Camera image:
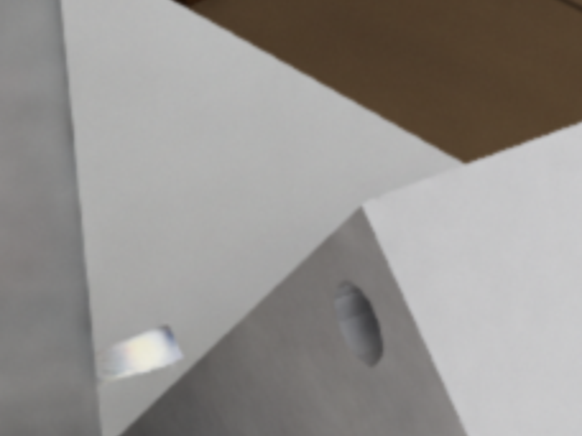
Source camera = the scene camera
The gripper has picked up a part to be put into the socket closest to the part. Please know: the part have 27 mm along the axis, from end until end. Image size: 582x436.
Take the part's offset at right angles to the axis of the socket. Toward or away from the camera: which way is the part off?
Away from the camera
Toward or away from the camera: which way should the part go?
Toward the camera
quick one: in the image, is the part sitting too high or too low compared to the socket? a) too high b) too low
a
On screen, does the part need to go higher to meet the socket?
No
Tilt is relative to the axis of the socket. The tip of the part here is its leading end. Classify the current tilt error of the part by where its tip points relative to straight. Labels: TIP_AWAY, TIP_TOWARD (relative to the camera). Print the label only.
TIP_TOWARD
